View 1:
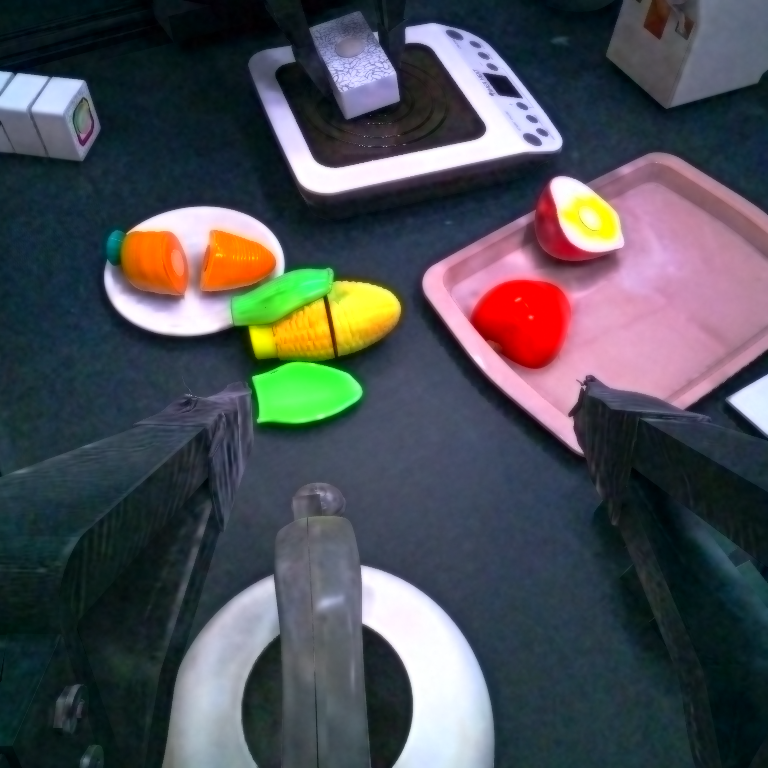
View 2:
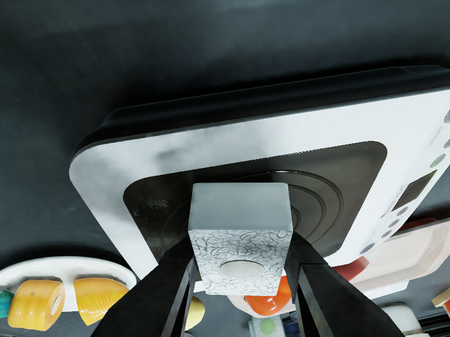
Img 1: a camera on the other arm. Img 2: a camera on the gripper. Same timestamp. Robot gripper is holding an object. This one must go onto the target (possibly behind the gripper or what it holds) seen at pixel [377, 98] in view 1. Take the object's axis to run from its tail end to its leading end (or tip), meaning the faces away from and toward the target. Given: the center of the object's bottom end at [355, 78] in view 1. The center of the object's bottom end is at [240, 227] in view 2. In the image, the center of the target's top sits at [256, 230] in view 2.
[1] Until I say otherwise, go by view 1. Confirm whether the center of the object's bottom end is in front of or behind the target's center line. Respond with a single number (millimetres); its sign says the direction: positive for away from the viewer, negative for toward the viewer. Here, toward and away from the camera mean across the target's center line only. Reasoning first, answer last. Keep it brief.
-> View 1: leading end at [355, 78], target at [377, 98]
View 2: leading end at [240, 227], target at [256, 230]
Let g be the gap along the axis, d the offset away from view 1's camera, and s the offset to the right in view 1
s ≈ -14.4 mm
In view 1 it looks 11.8 mm out along the axis: 0.83 g + 0.56 d + 0.01 s = 11.8
In view 2 it looks -3.2 mm out along the axis: 0.88 g - 0.41 d + 0.22 s = -3.2
Solving: g = 5.9 mm, d = 12.6 mm
Answer: 12.6

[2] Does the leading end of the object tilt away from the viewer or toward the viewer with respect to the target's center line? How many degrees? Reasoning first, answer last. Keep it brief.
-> Leading end at [355, 78]
20 mm back along its center line: [350, 50]
If it were straight, that would be at [356, 48]
The difference has a component of 1.4 px toward the viewer
At about 0.9 px/mm, that's 1.4 / 0.9 = 1.6 mm
Its tail end leans asin(1.6 / 20) = 5° that way, so its leading end points away from the viewer
Answer: away, 5°

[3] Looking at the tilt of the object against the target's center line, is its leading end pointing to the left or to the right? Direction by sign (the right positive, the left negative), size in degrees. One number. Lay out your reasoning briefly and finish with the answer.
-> Leading end at [355, 78]
20 mm back along its center line: [350, 50]
If it were straight, that would be at [356, 48]
The difference has a component of 5.6 px to the left
At about 1.6 px/mm, that's 5.6 / 1.6 = 3.5 mm
Its tail end leans asin(3.5 / 20) = 10° that way, so its leading end points to the right
Answer: 10

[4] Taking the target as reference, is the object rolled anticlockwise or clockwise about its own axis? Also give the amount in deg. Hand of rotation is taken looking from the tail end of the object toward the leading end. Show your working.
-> Across its leading end, its midline runs from [329, 87] to [382, 68]
Matched to the target, that would run from [329, 87] to [381, 68]
So it's rolled about 1° clockwise
Answer: clockwise, 1°
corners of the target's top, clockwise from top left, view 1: [239, 52], [434, 21], [529, 150], [304, 198]
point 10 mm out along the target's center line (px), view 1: [378, 84]
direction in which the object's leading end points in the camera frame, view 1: [0.13, 0.49, 0.86]
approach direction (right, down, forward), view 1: [-0.04, 0.56, 0.83]
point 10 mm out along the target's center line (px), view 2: [260, 247]
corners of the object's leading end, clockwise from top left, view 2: [192, 182], [288, 181], [273, 258], [208, 257]
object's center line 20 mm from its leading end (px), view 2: [240, 268]
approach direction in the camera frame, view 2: [-0.16, -0.75, 0.64]
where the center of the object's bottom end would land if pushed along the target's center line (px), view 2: [238, 216]
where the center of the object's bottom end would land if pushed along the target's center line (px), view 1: [355, 86]
